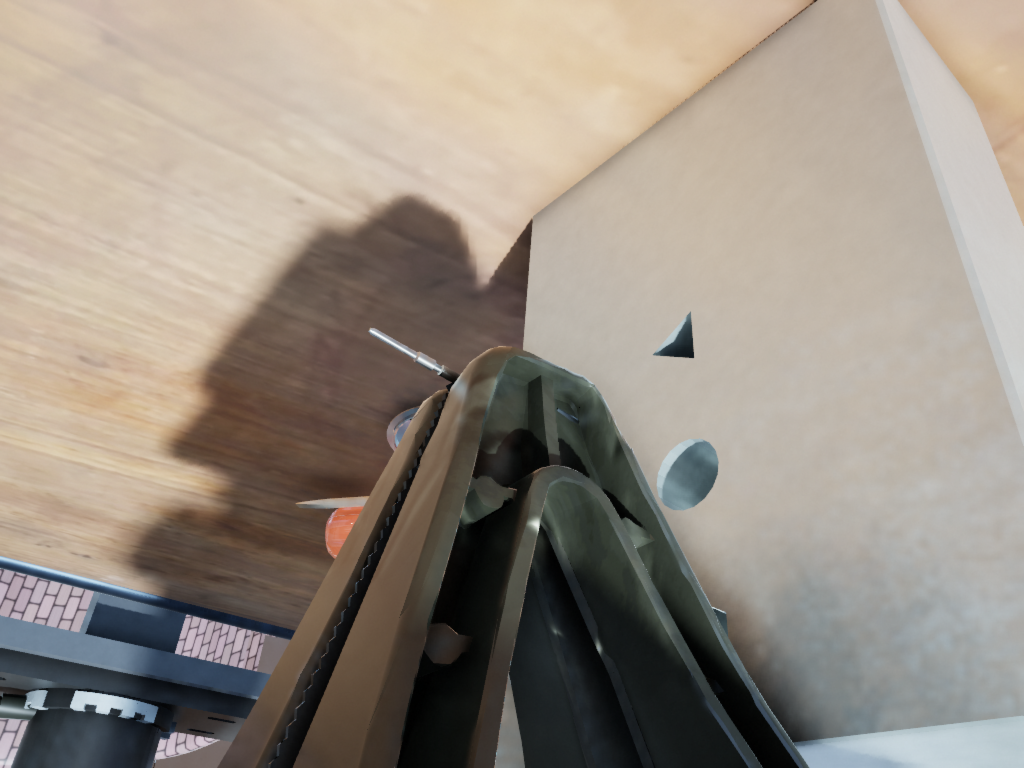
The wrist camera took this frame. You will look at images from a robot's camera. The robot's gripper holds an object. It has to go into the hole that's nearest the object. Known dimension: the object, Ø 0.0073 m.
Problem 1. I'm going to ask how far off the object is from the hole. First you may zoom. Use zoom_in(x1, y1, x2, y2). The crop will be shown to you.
zoom_in(170, 138, 800, 768)
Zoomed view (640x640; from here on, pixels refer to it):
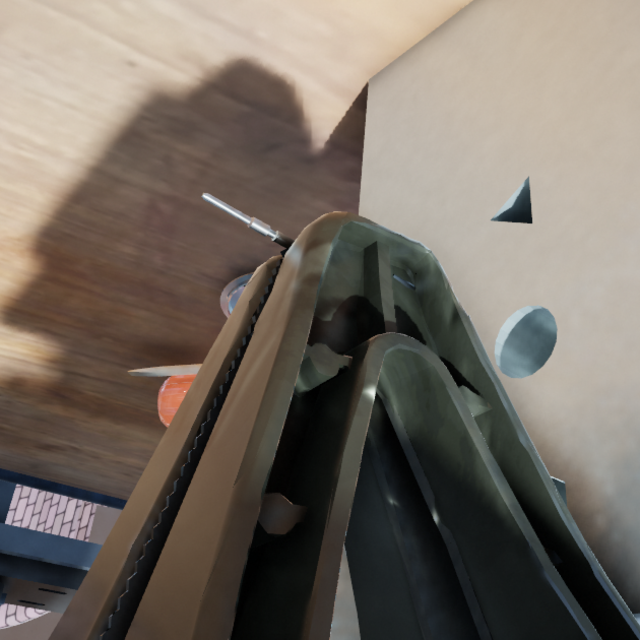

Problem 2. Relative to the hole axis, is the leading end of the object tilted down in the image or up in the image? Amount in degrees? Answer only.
1 degree down

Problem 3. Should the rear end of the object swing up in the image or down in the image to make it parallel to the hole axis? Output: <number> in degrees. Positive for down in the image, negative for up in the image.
1

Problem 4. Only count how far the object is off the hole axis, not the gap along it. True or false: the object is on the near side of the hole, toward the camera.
True

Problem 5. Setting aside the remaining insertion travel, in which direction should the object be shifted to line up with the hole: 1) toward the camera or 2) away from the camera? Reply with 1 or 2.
2

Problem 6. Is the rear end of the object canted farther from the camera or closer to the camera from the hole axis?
Farther
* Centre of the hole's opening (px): x=524, y=341
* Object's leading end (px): x=400, y=306
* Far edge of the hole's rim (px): x=500, y=328
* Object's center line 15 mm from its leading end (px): x=278, y=237
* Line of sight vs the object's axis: 60 degrees
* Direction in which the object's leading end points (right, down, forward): [0.78, 0.46, 0.42]
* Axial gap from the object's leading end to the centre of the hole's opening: 21.8 mm
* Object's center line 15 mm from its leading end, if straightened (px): x=283, y=243
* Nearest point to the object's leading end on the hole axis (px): x=394, y=266
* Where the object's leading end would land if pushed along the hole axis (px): x=534, y=379
